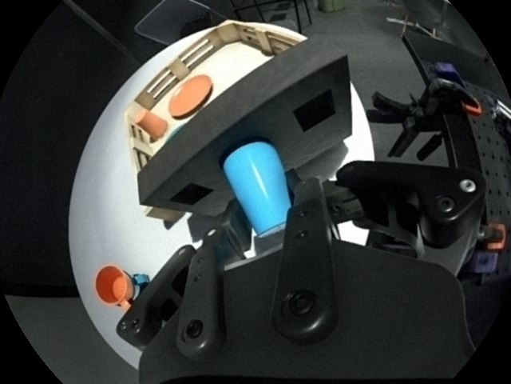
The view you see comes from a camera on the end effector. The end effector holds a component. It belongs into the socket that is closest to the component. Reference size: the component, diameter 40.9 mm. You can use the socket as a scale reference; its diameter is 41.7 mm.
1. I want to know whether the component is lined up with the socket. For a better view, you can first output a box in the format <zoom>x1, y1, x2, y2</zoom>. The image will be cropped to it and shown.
<zoom>160, 100, 320, 260</zoom>
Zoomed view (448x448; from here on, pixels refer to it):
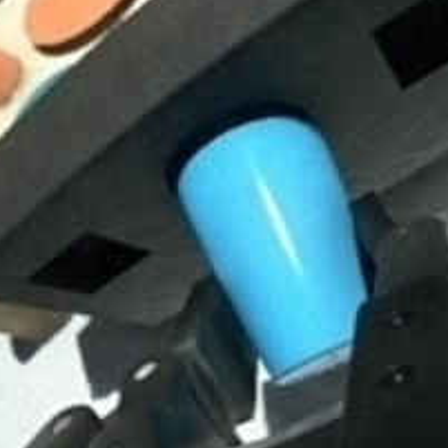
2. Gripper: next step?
Shift the component 1.1 mm left and 2.2 mm towards the camera. Then guide it straight in.
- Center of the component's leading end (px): (252, 168)
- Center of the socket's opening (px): (242, 157)
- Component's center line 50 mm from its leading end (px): (329, 345)
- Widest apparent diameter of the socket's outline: 160 px
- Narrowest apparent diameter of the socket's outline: 87 px
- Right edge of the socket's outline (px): (315, 125)
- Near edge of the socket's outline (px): (222, 113)
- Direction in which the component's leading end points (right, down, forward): [-0.36, -0.86, 0.35]
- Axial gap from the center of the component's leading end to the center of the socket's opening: 2.9 mm
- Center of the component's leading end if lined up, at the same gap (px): (246, 166)
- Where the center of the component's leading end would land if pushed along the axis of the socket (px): (248, 160)
